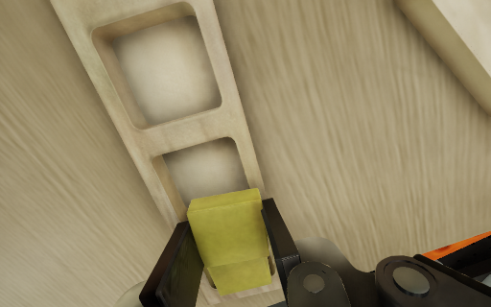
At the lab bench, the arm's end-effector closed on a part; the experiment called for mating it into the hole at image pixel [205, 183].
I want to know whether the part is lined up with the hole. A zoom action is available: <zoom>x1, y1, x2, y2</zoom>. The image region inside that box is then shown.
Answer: <zoom>120, 77, 350, 307</zoom>
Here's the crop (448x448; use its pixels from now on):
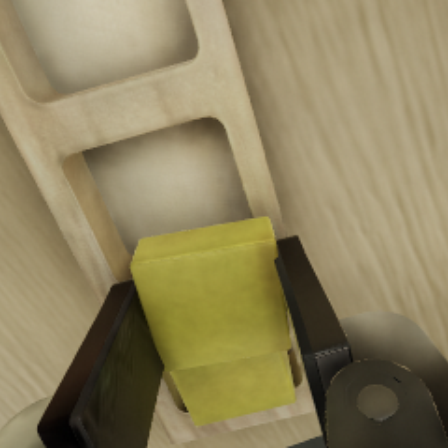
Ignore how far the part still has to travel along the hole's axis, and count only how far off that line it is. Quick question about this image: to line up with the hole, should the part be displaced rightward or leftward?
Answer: It should be displaced leftward.
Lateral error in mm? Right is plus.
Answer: 15 mm
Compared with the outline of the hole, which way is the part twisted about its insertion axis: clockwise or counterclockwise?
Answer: It's twisted clockwise.
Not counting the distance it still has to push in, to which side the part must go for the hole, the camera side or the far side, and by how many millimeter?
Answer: To the camera side, 16 mm.
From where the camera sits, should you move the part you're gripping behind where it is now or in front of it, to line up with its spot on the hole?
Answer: In front
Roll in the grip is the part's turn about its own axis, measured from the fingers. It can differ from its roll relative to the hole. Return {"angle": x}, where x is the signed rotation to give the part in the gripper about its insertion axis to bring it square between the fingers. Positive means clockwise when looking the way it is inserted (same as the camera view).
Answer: {"angle": -6}
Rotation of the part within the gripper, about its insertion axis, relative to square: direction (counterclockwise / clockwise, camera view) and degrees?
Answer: clockwise, 6°
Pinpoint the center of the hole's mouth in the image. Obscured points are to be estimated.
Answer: (166, 207)
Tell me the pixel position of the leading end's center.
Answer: (216, 279)
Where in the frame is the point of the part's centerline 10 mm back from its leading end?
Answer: (215, 308)
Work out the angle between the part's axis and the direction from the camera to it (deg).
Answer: 39°
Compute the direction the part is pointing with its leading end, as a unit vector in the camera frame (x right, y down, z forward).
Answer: [-0.07, -0.32, 0.94]
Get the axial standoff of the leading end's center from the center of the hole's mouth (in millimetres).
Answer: 4 mm
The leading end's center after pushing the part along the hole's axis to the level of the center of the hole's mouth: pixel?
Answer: (216, 268)
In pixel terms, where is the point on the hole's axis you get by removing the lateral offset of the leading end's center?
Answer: (163, 216)
